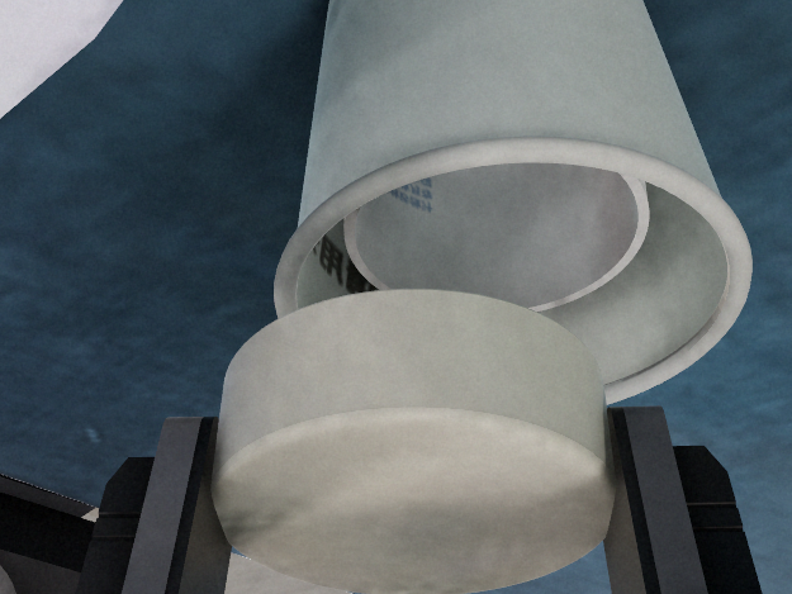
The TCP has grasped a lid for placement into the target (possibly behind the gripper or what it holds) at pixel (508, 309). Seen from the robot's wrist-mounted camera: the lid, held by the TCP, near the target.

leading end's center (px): [411, 398]
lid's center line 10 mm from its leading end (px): [412, 460]
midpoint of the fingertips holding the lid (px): [412, 478]
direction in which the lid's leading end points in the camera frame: [0.03, -0.85, 0.53]
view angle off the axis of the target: 56°
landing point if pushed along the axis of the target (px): [409, 272]
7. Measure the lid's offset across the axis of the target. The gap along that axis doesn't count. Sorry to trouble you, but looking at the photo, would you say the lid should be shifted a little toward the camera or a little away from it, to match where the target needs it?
away
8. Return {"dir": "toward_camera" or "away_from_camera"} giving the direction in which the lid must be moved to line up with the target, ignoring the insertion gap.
{"dir": "away_from_camera"}
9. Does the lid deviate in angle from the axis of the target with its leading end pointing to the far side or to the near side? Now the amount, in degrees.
1° to the far side
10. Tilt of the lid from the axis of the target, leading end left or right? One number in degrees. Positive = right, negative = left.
1
